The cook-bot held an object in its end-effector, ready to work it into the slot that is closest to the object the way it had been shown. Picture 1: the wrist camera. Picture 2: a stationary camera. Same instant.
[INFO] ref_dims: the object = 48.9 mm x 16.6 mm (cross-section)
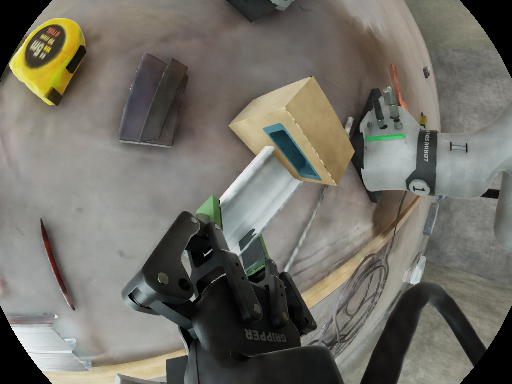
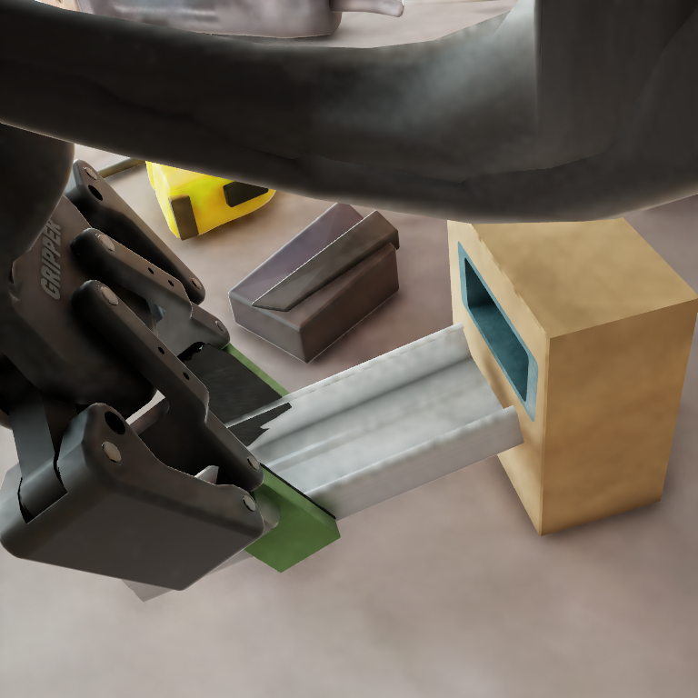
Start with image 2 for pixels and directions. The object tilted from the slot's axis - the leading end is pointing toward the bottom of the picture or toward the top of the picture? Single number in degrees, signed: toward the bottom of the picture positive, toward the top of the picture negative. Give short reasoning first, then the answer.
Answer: Leading end at (491, 380)
50 mm back along its center line: (348, 440)
If it were straight, that would be at (342, 421)
The difference has a component of 20.9 px toward the bottom of the picture
At about 3.14 px/mm, that's 20.9 / 3.14 = 6.7 mm
Its rear end leans asin(6.7 / 50) = 8° that way, so its leading end points toward the top of the picture
Answer: -8

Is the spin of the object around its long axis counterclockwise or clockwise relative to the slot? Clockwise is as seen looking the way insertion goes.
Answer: counterclockwise

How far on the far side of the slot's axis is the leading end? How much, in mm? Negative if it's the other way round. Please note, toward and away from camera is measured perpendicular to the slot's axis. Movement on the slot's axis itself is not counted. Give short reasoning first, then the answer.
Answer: Image 2: leading end at (491, 380), slot at (494, 327)
Image 1: leading end at (285, 164), slot at (293, 154)
Let g be the gap along the axis, d the offset away from image 2's camera, and s the offset downward in image 2
s ≈ 16.1 mm
In image 2 it looks 5.3 mm out along the axis: 0.96 g + 0.27 d - 0.01 s = 5.3
In image 1 it looks -1.0 mm across the axis (right is positive): -0.98 d + 0.19 s = -1.0
Solving: g = 4.5 mm, d = 4.1 mm
Answer: 4.1

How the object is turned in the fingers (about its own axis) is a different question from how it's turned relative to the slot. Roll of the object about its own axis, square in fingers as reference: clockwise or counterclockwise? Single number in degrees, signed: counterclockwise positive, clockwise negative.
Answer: 3

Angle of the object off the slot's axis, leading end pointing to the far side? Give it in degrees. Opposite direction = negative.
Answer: -7

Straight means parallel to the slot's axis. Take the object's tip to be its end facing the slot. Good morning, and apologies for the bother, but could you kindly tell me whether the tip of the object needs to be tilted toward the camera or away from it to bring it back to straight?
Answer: Away
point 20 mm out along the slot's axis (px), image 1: (280, 172)
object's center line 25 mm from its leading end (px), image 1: (267, 184)
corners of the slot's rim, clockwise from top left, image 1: (267, 132), (284, 129), (317, 175), (300, 173)
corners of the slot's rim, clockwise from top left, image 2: (464, 255), (528, 355), (527, 407), (466, 305)
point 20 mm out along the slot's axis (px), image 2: (434, 343)
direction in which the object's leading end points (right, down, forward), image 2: [0.92, -0.39, -0.01]
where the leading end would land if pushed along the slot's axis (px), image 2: (504, 377)
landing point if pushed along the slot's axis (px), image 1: (287, 160)
